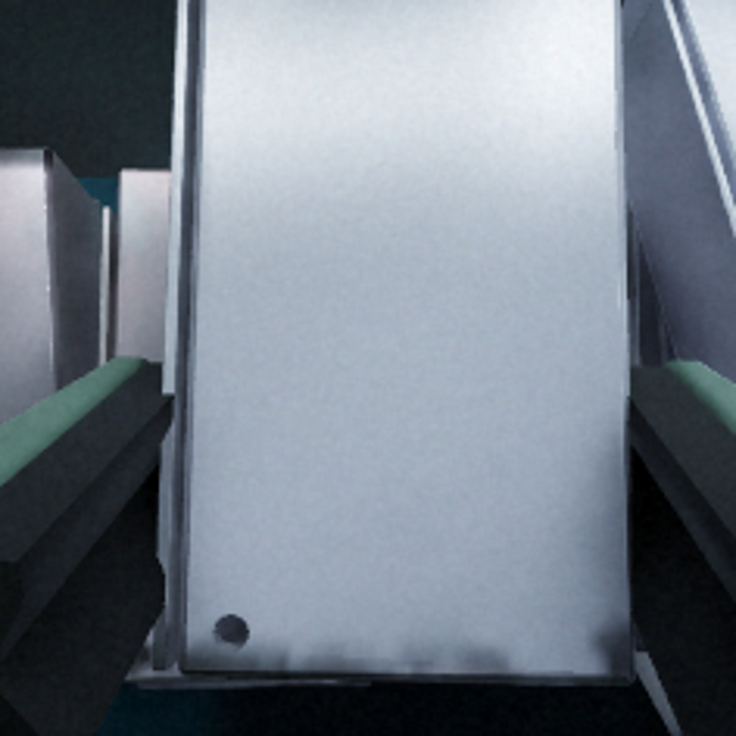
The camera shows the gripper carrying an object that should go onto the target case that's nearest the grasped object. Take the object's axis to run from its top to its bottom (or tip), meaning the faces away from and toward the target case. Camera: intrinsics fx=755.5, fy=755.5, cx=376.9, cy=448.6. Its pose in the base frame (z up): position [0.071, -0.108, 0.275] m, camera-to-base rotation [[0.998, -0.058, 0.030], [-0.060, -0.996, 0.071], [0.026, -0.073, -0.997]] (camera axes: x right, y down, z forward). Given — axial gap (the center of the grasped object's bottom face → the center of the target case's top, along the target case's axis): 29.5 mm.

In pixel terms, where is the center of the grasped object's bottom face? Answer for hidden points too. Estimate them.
(400,322)
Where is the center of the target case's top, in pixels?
(514,336)
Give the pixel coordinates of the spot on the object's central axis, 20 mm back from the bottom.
(396,282)
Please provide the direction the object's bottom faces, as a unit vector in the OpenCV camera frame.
[0.06, 0.09, 0.99]
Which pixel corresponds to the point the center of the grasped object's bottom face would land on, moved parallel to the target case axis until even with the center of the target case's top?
(392,358)
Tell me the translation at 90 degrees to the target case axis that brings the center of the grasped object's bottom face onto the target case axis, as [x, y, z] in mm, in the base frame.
[24.3, 3.2, 0.0]
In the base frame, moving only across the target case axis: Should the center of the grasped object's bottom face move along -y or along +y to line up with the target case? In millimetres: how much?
+y, 3 mm
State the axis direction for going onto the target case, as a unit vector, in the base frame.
[0.00, 0.00, -1.00]
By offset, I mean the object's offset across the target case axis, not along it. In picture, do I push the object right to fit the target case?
Yes
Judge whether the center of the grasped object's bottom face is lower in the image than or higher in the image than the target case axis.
lower
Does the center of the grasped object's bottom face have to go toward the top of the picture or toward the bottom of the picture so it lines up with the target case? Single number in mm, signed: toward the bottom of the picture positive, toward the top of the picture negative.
-5
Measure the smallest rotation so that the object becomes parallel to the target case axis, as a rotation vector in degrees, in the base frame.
[2, 5, 0]
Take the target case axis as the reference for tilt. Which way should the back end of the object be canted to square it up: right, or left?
It should be canted right.
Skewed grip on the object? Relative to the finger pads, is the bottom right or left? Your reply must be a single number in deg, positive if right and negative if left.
0
